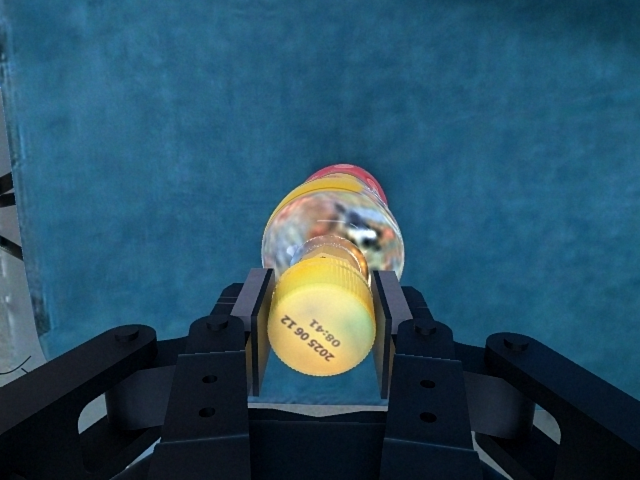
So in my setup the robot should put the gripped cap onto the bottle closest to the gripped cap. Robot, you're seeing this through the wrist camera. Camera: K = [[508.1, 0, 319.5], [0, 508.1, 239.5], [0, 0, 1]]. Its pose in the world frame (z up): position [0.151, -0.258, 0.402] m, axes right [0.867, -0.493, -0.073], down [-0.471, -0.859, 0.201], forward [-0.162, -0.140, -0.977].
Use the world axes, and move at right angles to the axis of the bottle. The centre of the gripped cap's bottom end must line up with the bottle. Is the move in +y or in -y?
-y
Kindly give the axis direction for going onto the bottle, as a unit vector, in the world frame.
[0.00, 0.00, -1.00]
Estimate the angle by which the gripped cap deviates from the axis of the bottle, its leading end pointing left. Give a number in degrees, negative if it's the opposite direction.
5
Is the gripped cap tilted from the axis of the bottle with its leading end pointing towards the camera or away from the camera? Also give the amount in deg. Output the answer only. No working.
11 degrees towards
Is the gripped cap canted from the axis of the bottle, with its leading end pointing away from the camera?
no
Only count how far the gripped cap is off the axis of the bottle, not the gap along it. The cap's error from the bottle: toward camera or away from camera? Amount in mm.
Toward camera, 5.0 mm.
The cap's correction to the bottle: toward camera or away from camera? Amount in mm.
Away from camera, 5.0 mm.
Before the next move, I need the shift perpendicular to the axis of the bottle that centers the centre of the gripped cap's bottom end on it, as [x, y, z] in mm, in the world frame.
[-3.2, -3.8, 0.0]
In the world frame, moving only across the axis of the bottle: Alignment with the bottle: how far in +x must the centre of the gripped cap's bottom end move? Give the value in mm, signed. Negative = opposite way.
-3.2
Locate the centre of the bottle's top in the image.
[326, 285]
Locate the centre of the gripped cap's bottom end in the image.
[322, 303]
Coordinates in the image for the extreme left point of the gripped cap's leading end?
[272, 294]
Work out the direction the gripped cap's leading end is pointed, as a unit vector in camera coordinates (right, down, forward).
[0.02, -0.40, 0.92]
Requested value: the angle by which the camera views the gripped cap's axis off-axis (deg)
30
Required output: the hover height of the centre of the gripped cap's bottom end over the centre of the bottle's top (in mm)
34.3
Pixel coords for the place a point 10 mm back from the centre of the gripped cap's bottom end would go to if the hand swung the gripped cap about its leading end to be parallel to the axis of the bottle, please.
[319, 314]
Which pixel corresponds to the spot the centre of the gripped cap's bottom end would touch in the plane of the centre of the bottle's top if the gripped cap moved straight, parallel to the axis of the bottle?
[328, 273]
